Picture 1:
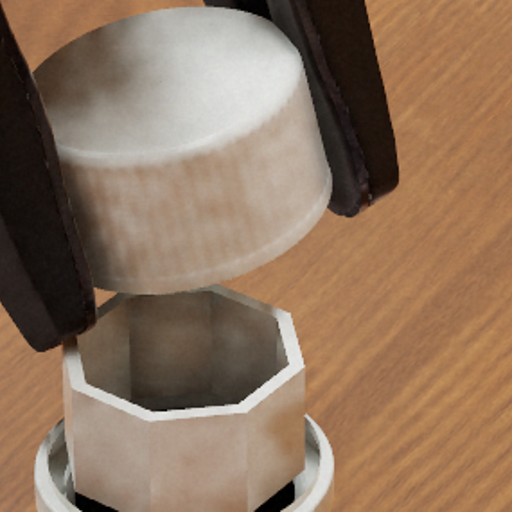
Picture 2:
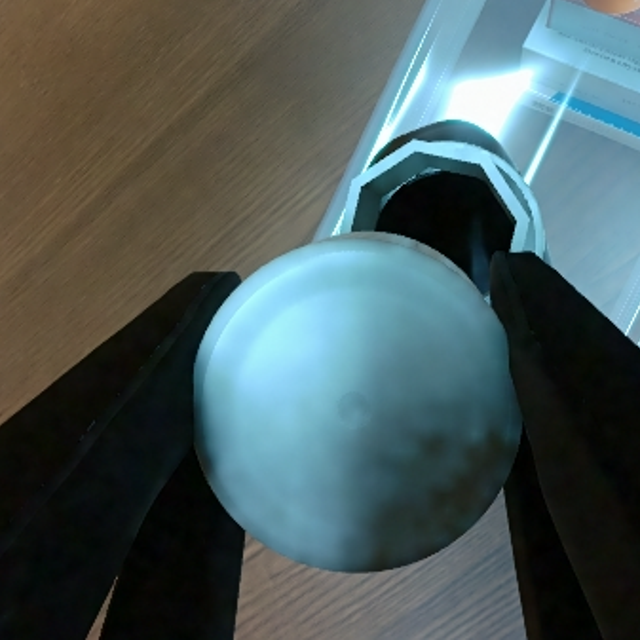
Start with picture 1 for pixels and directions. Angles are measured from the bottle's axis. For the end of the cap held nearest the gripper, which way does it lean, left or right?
left
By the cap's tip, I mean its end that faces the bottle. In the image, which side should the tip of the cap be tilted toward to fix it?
Left
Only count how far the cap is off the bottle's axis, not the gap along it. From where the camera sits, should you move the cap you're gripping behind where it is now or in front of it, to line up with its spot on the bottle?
In front
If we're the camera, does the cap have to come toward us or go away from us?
toward us
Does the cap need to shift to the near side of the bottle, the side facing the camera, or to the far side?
near
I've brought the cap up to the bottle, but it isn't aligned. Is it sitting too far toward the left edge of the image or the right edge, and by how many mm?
The right edge, 1 mm
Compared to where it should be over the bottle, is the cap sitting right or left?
right
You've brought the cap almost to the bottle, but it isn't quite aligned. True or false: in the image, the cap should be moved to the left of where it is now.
True
